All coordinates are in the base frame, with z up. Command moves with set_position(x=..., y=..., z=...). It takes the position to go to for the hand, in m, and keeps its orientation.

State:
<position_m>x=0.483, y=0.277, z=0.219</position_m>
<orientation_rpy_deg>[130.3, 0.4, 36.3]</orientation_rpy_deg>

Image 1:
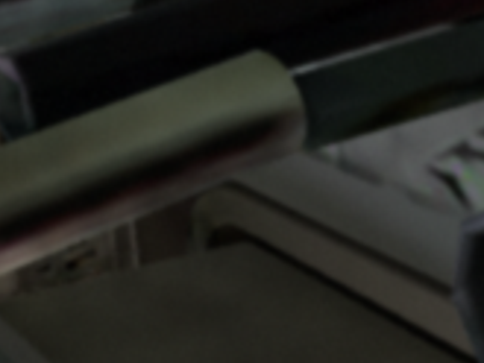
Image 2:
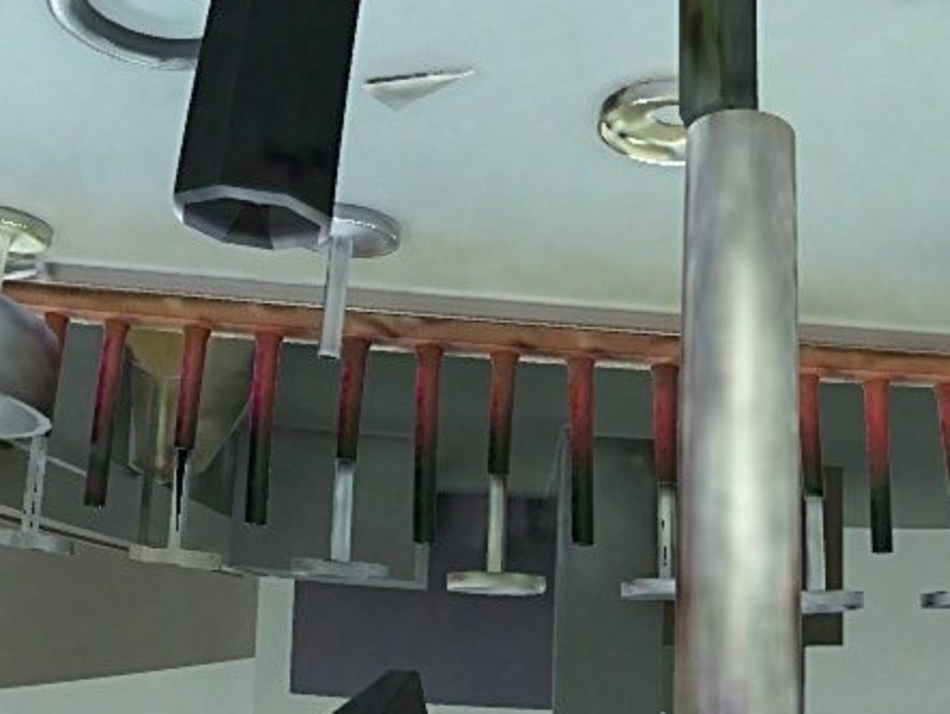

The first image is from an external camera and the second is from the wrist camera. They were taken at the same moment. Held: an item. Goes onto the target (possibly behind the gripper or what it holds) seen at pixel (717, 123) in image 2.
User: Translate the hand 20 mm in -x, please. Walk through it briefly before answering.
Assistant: Now at x=0.483, y=0.277, z=0.219
Move by x=-0.020, y=0.000, z=0.000
x: 0.483 - 0.020 = 0.463
y: 0.277 + 0.000 = 0.277
z: 0.219 + 0.000 = 0.219
=> set_position(x=0.463, y=0.277, z=0.219)
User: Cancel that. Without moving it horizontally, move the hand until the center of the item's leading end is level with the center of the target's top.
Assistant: set_position(x=0.483, y=0.277, z=0.218)
